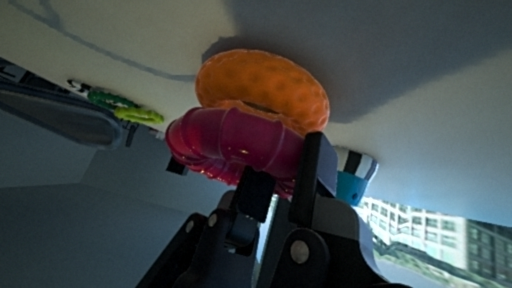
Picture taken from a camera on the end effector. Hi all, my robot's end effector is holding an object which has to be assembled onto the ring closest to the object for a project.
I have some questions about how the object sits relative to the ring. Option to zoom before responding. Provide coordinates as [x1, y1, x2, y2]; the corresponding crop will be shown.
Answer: [140, 30, 340, 230]
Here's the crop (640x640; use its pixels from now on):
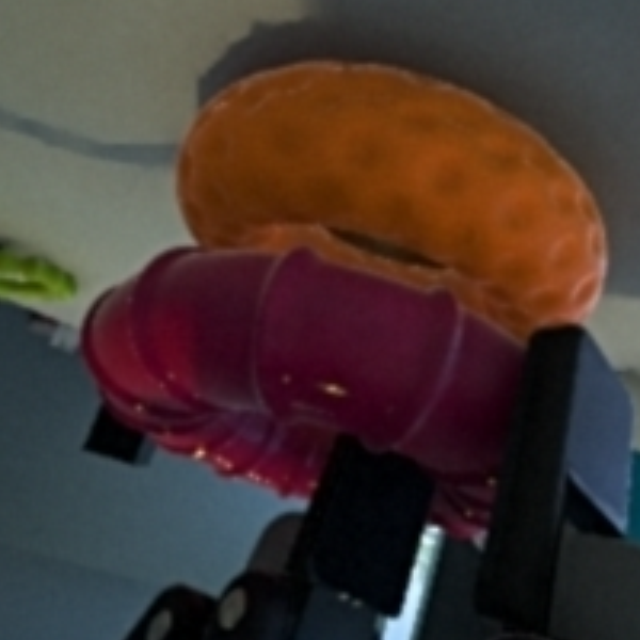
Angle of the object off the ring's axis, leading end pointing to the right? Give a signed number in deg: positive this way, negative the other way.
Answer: 0
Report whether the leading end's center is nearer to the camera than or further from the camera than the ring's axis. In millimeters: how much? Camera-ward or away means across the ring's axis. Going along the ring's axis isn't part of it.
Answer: 3.0 mm further
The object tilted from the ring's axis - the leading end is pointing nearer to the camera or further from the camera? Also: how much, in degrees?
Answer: 12° further
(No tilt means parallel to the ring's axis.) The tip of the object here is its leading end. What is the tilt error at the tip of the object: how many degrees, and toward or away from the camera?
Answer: 12° away from the camera
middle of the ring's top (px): (368,303)
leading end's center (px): (353,369)
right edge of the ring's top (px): (536,356)
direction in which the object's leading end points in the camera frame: [0.25, -0.87, 0.42]
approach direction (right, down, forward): [0.29, -0.93, 0.22]
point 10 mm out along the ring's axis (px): (354,346)
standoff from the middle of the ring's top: 14.1 mm
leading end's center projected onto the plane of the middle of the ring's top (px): (372,309)
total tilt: 12°
